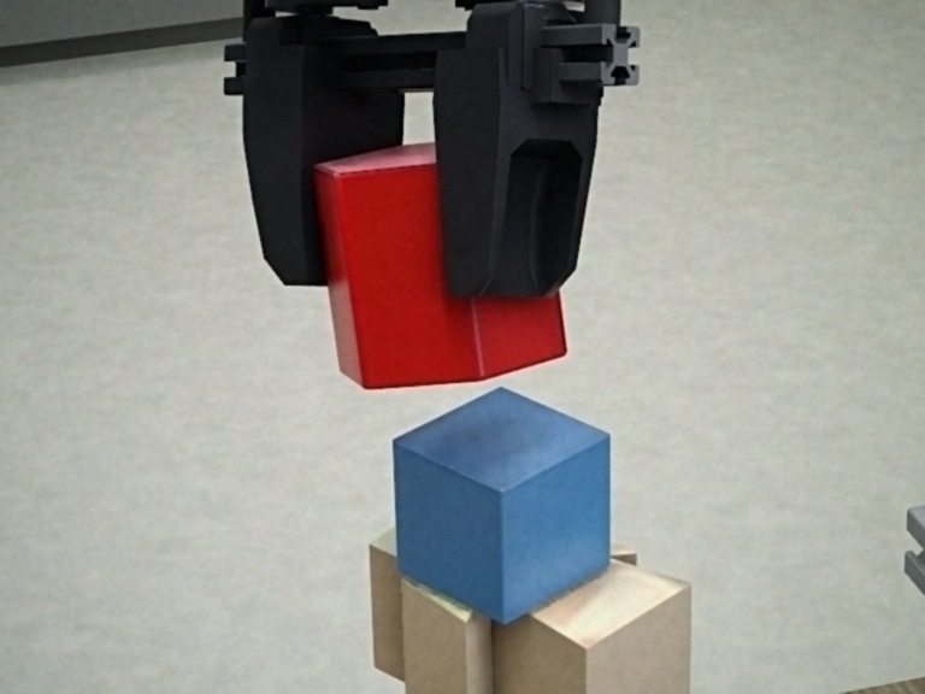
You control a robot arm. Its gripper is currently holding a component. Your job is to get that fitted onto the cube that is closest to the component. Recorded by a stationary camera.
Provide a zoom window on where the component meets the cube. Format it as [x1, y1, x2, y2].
[220, 20, 760, 560]
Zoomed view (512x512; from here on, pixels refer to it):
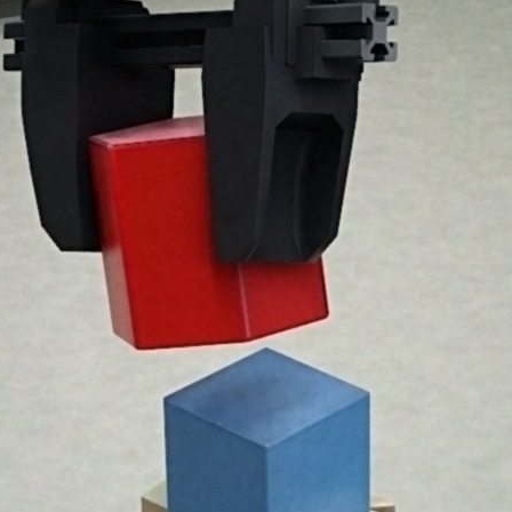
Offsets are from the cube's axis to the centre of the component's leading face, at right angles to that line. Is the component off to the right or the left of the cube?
It's off to the left.
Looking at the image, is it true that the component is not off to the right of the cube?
Yes
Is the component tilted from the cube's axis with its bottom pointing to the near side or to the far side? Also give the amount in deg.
17° to the near side
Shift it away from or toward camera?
Away
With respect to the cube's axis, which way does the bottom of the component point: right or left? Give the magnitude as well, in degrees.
6° right
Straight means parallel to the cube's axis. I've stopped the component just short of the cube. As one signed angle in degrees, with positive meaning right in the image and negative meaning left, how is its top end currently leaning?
-6°
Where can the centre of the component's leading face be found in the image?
(220, 326)
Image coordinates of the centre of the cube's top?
(266, 394)
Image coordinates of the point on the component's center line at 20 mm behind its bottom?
(207, 228)
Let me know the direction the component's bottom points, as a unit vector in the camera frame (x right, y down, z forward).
[0.13, 0.98, 0.16]
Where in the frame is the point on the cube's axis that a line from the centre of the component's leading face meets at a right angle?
(264, 320)
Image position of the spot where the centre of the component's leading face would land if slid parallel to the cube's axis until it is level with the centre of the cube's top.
(222, 400)
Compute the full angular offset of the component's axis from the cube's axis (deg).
18
